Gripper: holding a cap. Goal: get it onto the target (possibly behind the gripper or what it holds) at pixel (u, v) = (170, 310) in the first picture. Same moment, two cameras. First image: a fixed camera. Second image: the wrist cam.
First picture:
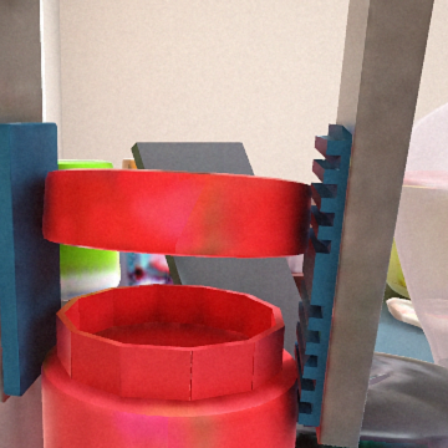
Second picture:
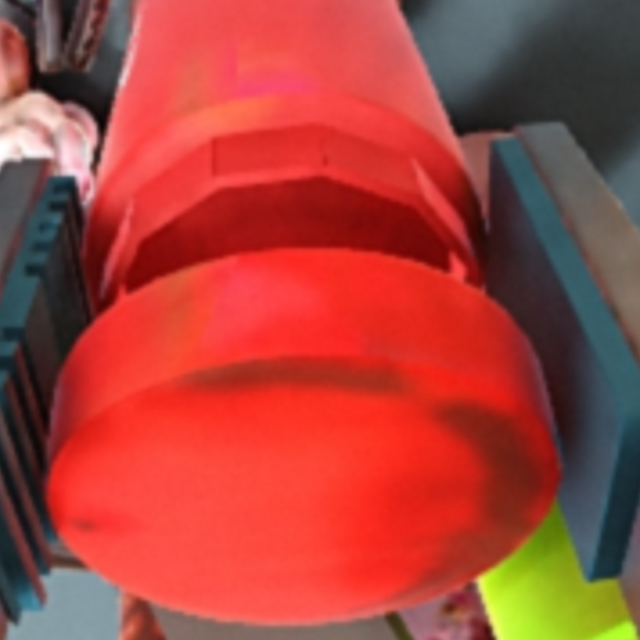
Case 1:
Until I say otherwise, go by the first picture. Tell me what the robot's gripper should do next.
Swing the cap's tail end 2 degrees to the left and 6 degrees toward the viewer, pivoting on its leading end. Move the cap 0.0016 m toward the viewer. Then guide it straight on.

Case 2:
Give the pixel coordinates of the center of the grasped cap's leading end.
(173, 244)

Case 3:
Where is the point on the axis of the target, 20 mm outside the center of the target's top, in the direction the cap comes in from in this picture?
(172, 202)

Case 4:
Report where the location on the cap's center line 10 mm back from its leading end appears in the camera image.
(176, 189)

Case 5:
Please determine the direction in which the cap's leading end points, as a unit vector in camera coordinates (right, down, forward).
[-0.05, 0.99, 0.11]

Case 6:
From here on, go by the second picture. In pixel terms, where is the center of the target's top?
(292, 328)

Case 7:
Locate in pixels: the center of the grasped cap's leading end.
(299, 419)

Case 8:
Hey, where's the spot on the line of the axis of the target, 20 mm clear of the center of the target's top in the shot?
(306, 469)

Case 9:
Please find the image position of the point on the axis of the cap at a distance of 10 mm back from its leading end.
(305, 504)

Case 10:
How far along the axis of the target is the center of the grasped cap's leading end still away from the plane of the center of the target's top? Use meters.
0.0120 m

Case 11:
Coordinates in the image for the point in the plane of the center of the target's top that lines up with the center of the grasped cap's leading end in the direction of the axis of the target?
(292, 340)

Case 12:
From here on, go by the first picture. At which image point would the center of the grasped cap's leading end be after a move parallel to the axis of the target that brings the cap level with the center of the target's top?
(172, 308)

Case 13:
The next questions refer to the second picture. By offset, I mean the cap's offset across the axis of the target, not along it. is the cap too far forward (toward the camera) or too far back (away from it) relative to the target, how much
too far back, 1.7 mm

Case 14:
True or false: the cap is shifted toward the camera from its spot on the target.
False
